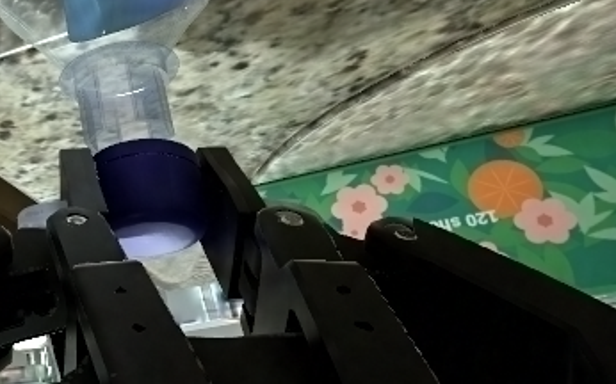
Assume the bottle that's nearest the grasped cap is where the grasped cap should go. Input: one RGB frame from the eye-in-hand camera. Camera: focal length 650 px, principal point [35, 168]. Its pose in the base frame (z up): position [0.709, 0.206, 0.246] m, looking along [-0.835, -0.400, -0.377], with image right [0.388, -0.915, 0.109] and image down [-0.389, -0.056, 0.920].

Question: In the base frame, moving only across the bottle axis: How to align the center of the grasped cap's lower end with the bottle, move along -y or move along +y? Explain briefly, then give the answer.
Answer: Move right ≈ -1.6 mm, along [0.58, -0.82, 0.00]
Move to the far side ≈ -2.7 mm, along [-0.82, -0.58, 0.00]
y: -1.6 × -0.82 + -2.7 × -0.58 = 2.9 mm
Answer: +y

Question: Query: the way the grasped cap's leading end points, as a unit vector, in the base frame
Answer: [-0.06, -0.13, -0.99]

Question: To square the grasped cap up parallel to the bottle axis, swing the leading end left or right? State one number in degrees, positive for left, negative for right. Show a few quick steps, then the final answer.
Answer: Leading end at [141, 166]
20 mm back along its center line: [148, 238]
If it were straight, that would be at [155, 240]
The difference has a component of 6.1 px left
At about 4.11 px/mm, that's 6.1 / 4.11 = 1.5 mm
Its back end leans asin(1.5 / 20) = 4° that way, so its leading end points right
Answer: 4

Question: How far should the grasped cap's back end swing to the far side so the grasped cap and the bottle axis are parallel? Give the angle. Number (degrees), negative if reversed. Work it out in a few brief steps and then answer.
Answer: If it were straight, the grasped cap would be seen about 69° from end-on
It's seen about 62° from end-on
Its back end leans 69 - 62 = 7° to the near side, so its leading end points to the far side
Answer: 7

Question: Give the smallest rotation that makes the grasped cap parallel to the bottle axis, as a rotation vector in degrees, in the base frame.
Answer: [8, -3, 0]

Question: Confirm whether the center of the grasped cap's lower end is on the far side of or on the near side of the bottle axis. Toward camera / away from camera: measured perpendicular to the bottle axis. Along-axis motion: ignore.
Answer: Far side

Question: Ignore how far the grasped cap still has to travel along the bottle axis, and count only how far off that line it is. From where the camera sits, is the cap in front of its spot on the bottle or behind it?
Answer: behind
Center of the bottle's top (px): [130, 139]
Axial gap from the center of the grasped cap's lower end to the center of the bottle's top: 7.1 mm
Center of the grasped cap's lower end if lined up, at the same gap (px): [134, 164]
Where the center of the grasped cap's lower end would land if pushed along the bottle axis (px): [136, 142]
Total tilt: 8°
